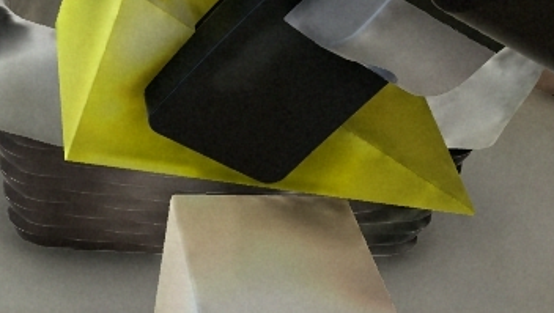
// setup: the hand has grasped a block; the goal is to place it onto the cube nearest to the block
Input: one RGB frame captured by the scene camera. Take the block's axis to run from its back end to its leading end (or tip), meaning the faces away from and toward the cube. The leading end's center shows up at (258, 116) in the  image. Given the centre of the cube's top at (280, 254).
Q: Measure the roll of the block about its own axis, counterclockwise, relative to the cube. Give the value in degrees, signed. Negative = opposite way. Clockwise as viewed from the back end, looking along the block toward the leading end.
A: 0
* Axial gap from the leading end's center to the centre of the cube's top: 16.8 mm
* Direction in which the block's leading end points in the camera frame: [-0.27, 0.79, 0.55]
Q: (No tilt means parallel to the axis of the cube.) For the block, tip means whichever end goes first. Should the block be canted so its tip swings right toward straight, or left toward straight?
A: Right
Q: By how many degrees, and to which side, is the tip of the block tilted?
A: 12° to the left
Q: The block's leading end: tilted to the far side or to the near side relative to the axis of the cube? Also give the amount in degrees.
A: Far side, 5 deg
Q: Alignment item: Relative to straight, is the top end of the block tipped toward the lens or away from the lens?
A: The top end is tipped 5° toward the lens.
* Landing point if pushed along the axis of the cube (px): (242, 207)
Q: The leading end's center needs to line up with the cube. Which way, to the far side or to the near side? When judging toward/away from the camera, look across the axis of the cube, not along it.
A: Near side
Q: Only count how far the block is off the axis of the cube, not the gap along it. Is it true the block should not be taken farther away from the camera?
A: Yes
